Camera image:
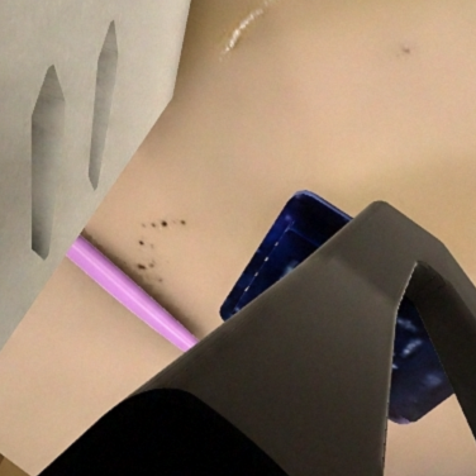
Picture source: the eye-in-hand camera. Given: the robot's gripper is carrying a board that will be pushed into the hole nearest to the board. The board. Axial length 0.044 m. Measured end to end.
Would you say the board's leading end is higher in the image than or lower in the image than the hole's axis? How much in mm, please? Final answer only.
lower, 2.7 mm

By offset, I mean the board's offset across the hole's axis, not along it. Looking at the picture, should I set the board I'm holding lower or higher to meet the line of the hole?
higher

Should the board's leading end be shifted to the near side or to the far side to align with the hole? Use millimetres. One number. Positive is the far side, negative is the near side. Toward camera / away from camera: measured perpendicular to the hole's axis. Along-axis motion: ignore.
+0.2

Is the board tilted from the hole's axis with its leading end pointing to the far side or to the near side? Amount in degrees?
far side, 4 degrees

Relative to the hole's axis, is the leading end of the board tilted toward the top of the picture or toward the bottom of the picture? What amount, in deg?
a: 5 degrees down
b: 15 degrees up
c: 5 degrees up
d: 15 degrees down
b

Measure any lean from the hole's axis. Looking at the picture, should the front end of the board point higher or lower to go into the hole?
lower
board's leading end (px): (252, 257)
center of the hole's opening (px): (48, 176)
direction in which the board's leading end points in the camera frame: [-0.84, -0.53, -0.13]
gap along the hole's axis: 34.1 mm
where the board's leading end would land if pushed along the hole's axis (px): (42, 192)
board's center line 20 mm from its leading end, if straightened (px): (359, 290)
